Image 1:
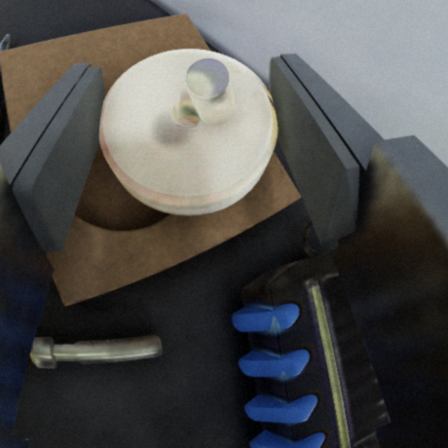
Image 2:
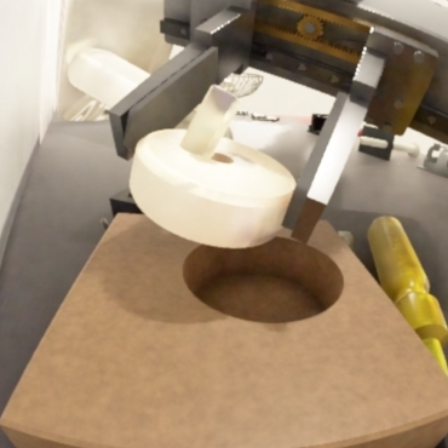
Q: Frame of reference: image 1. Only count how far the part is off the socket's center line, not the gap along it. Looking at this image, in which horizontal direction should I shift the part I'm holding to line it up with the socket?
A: To the left.
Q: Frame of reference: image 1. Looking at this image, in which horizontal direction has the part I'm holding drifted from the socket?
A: To the right.
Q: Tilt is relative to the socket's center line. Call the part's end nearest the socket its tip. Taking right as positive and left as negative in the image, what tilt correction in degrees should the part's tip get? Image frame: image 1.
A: -14°
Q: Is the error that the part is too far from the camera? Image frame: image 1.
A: Yes
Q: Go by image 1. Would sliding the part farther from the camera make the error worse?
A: Yes
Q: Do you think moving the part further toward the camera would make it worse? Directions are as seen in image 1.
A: No
